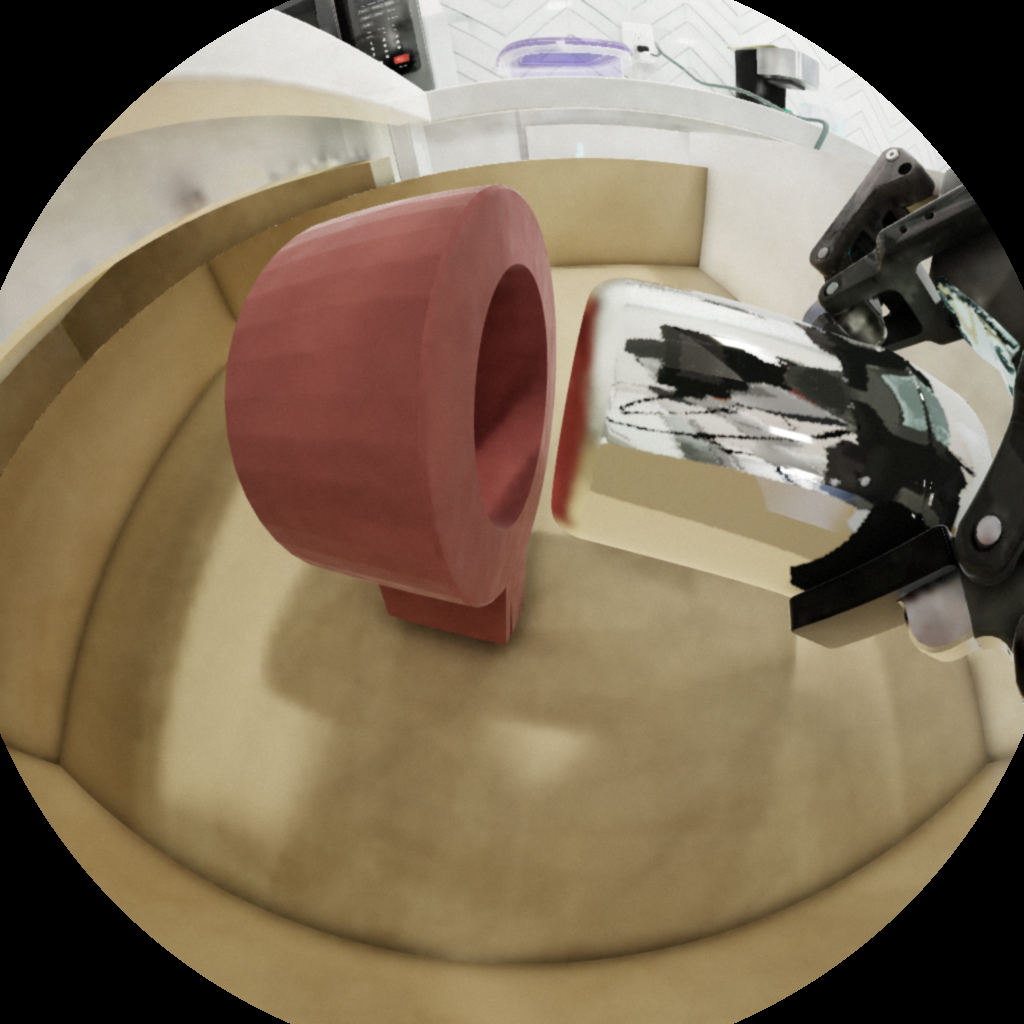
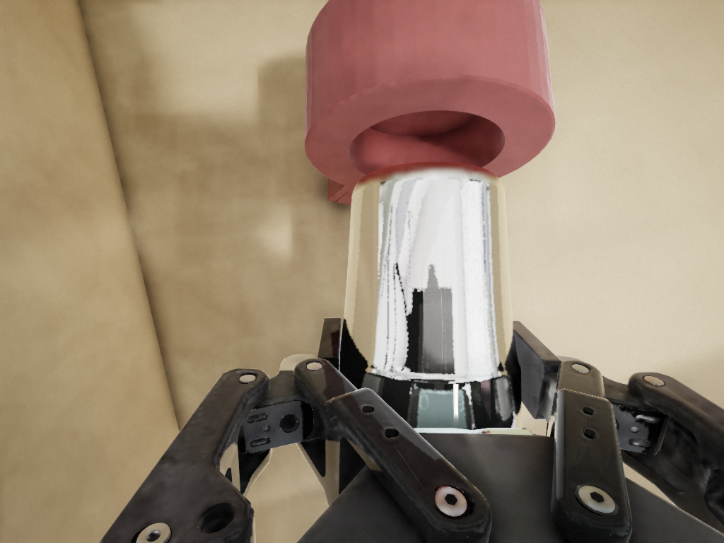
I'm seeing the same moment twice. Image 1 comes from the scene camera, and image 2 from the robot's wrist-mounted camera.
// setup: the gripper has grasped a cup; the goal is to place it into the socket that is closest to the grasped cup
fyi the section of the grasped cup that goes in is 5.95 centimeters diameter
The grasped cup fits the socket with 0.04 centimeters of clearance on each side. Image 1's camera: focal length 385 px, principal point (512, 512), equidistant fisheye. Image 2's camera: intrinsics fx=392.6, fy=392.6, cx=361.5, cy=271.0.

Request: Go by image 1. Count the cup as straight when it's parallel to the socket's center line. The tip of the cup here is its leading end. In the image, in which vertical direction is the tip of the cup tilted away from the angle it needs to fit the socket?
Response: Up
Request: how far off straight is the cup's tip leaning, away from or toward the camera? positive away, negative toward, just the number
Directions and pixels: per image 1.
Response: -3°
